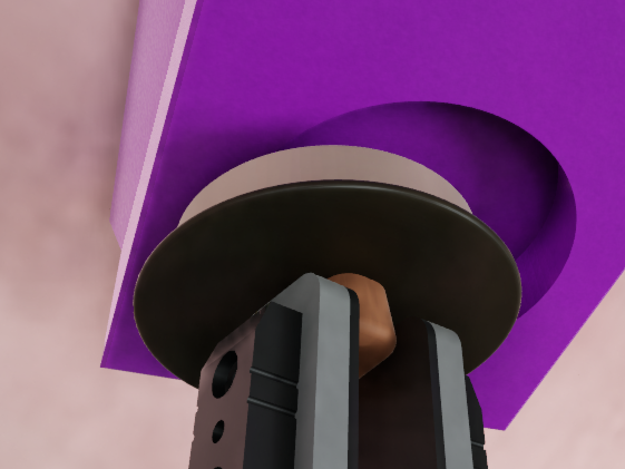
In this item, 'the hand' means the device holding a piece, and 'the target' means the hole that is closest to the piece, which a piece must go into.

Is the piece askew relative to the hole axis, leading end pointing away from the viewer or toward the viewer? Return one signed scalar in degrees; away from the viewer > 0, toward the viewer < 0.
-7
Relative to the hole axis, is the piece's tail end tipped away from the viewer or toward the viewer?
away
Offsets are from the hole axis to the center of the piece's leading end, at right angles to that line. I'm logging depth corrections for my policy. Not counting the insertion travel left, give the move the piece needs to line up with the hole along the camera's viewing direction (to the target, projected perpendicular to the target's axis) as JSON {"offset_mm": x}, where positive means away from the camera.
{"offset_mm": 5.6}
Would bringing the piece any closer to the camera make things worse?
Yes
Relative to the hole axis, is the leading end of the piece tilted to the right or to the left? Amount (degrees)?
right, 1°
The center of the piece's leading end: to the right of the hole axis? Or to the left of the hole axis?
left
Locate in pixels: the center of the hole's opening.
(404, 247)
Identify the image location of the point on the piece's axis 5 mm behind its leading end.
(329, 275)
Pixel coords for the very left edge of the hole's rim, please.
(230, 267)
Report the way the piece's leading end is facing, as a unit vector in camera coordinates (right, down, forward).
[-0.07, -0.75, 0.66]
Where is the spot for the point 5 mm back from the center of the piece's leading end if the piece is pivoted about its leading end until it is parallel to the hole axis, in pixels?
(329, 272)
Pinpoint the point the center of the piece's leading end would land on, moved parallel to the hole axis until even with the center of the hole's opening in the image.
(326, 232)
